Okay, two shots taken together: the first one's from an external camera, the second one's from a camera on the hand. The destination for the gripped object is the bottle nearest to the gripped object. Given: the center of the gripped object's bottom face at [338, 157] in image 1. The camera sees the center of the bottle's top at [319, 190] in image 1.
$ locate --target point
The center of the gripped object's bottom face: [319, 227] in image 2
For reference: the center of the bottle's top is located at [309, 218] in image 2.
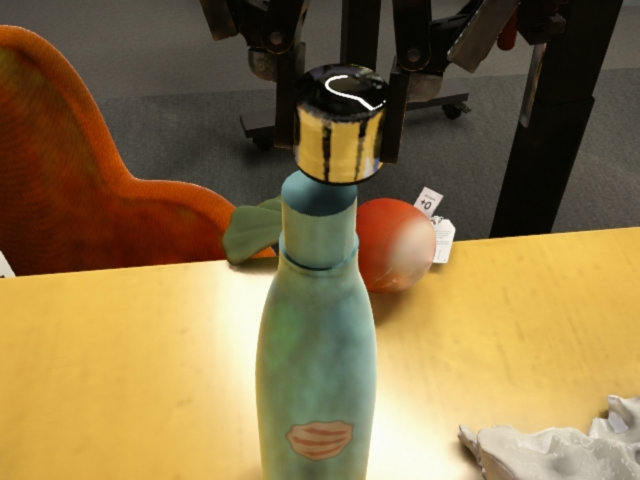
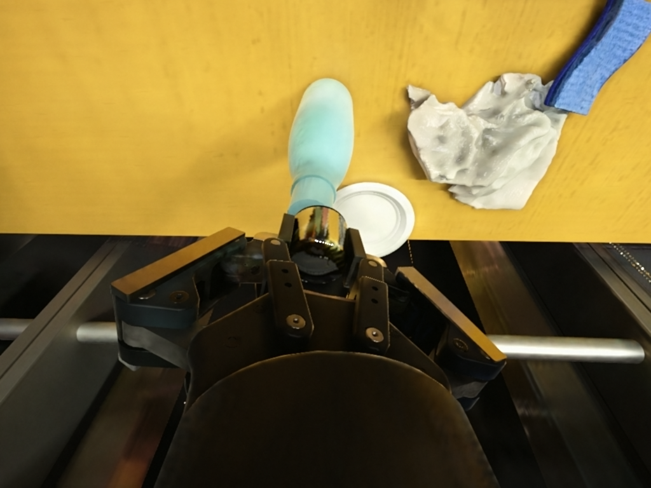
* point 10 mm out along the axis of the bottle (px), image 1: [319, 171]
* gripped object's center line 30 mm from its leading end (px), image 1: [341, 96]
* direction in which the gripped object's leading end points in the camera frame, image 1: [-0.02, 0.70, 0.71]
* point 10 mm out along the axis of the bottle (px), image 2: [307, 227]
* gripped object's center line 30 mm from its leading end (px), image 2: [315, 259]
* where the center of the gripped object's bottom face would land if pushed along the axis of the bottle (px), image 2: [320, 214]
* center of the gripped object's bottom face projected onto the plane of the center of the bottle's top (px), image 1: [337, 183]
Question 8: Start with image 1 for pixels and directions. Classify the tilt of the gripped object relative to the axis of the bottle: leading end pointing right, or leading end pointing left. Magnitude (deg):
0.0°
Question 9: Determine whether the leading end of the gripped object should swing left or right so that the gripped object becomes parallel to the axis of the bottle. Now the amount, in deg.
0.0°
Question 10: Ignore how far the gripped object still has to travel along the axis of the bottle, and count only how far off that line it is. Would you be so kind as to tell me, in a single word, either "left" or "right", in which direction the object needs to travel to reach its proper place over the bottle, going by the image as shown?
left
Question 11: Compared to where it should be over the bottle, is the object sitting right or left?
right
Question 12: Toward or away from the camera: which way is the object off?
Away from the camera
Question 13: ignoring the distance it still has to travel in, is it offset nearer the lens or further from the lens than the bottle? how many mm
further from the lens, 4.6 mm
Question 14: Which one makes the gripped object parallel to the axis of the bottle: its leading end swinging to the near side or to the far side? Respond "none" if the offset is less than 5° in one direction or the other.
none
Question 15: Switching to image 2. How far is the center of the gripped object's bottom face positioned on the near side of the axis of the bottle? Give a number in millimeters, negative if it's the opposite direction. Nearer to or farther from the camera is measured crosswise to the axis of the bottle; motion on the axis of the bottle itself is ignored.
+4.6
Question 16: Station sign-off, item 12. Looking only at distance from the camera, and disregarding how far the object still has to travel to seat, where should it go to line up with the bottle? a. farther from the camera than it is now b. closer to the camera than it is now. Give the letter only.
a
